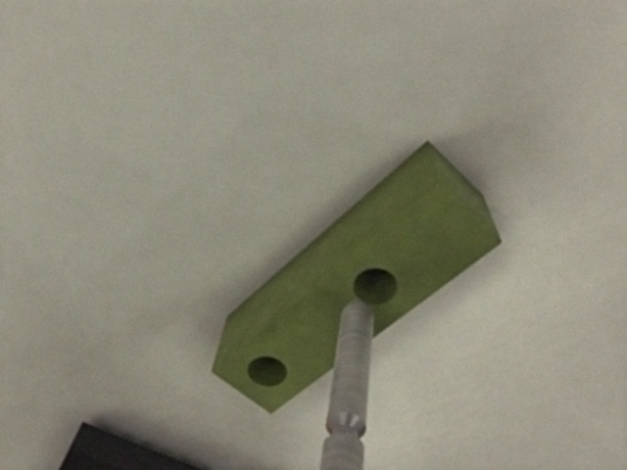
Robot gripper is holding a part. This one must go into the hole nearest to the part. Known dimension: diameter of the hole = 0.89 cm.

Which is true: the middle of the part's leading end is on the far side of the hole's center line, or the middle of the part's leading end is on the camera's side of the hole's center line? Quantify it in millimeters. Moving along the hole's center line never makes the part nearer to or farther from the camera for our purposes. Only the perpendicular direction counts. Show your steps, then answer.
Leading end at (358,305), hole at (375,286)
Gap along the axis ≈ 6.7 mm
Pushed straight in, it lands at (358,285)
Its miss has a component of 2.0 px towards the camera
Scale that way ≈ 4.12 px/mm
Offset = 2.0 / 4.12 = 0.5 mm
Answer: camera's side, 0.5 mm

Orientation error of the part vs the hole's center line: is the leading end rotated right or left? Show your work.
Leading end at (358,305)
30 mm back along its center line: (346,424)
If it were straight, that would be at (360,427)
The difference has a component of 14.1 px left
At about 6.77 px/mm, that's 14.1 / 6.77 = 2.1 mm
Its rear end leans asin(2.1 / 30) = 4° that way, so its leading end points right
Answer: right

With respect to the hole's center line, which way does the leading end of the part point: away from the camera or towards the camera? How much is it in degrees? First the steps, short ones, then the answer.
If it were straight, the part would be seen about 37° from end-on
It's seen about 36° from end-on
Its rear end leans 37 - 36 = 1° towards the camera, so its leading end points away from the camera
Answer: away, 1 deg
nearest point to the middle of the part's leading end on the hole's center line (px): (376,306)
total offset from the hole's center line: 3.3 mm
